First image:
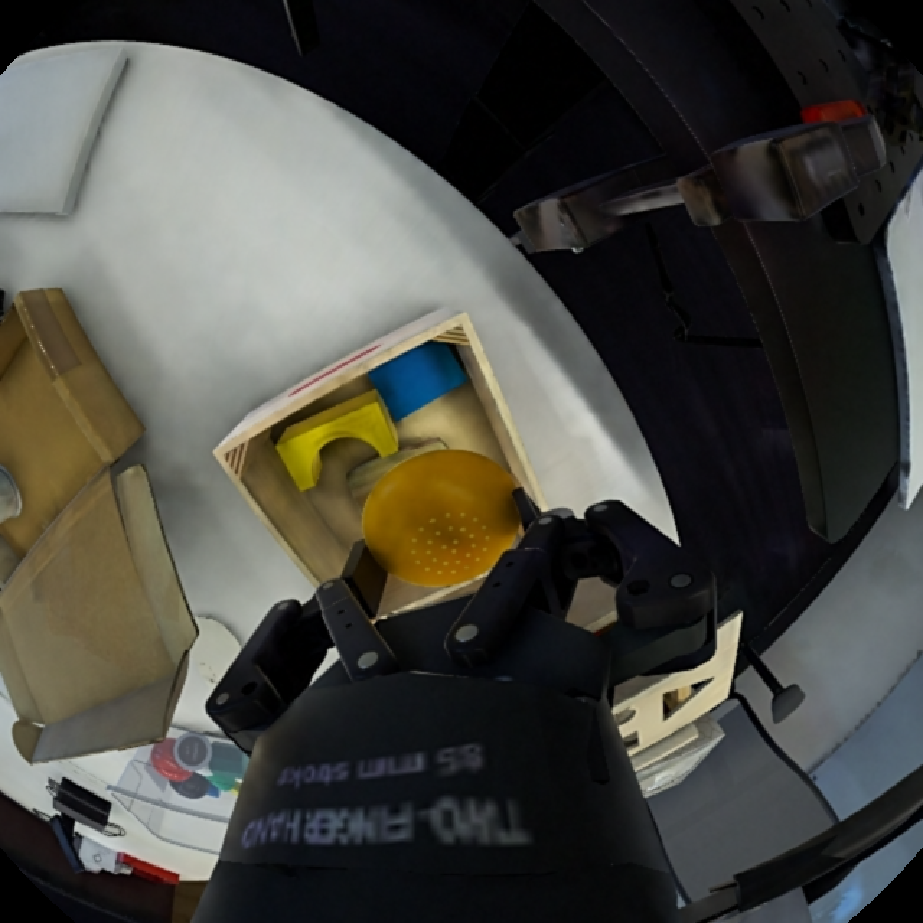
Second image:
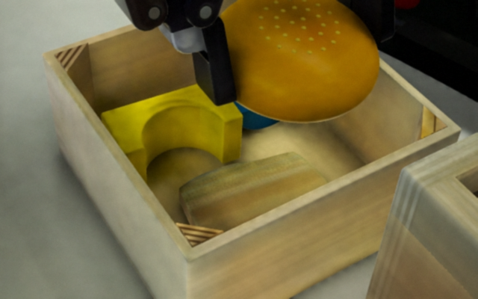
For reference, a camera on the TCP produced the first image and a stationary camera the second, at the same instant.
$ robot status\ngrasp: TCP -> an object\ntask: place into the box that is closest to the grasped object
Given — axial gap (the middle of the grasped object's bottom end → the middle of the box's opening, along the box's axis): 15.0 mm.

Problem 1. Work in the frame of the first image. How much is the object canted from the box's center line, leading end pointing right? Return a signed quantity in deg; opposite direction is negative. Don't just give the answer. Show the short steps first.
Leading end at (441, 516)
20 mm back along its center line: (450, 544)
If it were straight, that would be at (448, 541)
The difference has a component of 1.5 px right
At about 2.43 px/mm, that's 1.5 / 2.43 = 0.6 mm
Its tail end leans asin(0.6 / 20) = 2° that way, so its leading end points left
=> -2
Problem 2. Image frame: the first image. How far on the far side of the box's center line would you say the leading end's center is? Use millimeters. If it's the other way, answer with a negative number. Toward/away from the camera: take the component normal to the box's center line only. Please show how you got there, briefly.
The first image: leading end at (441, 516), box at (397, 501)
The second image: leading end at (291, 61), box at (244, 89)
Let g be the gap along the axis, d the offset away from the first image's camera, and s the offset to the right in the first image
s ≈ 18.7 mm
In the first image it looks 8.5 mm out along the axis: 0.48 g + 0.87 d - 0.09 s = 8.5
In the second image it looks 12.8 mm out along the axis: 0.75 g - 0.63 d + 0.19 s = 12.8
Solving: g = 15.1 mm, d = 3.3 mm
=> 3.3
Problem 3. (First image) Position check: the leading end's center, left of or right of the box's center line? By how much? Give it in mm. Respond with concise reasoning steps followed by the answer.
Leading end at (441, 516), box at (397, 501)
Gap along the axis ≈ 15.0 mm
Pushed straight in, it lands at (437, 500)
Its miss has a component of 39.0 px right
Scale that way ≈ 2.08 px/mm
Offset = 39.0 / 2.08 = 18.8 mm
=> Right, 18.8 mm
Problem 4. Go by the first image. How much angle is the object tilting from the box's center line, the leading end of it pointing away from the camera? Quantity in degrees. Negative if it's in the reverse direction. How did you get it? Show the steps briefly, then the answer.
If it were straight, the object would be seen about 32° from end-on
It's seen about 38° from end-on
Its tail end leans 38 - 32 = 6° away from the camera, so its leading end points towards the camera
=> -6
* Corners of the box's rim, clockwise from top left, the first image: (222, 455), (461, 324), (552, 536), (357, 627)
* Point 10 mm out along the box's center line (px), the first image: (398, 512)
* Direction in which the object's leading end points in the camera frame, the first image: [-0.22, -0.47, 0.85]
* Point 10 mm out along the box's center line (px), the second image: (245, 71)
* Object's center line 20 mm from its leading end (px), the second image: (299, 25)
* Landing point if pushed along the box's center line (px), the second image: (288, 88)
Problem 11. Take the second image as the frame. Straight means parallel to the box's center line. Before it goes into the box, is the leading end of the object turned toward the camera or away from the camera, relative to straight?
away
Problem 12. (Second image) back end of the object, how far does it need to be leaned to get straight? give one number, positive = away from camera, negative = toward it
+5°
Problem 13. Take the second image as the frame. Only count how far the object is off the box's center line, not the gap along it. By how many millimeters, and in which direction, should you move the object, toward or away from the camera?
3.0 mm toward the camera
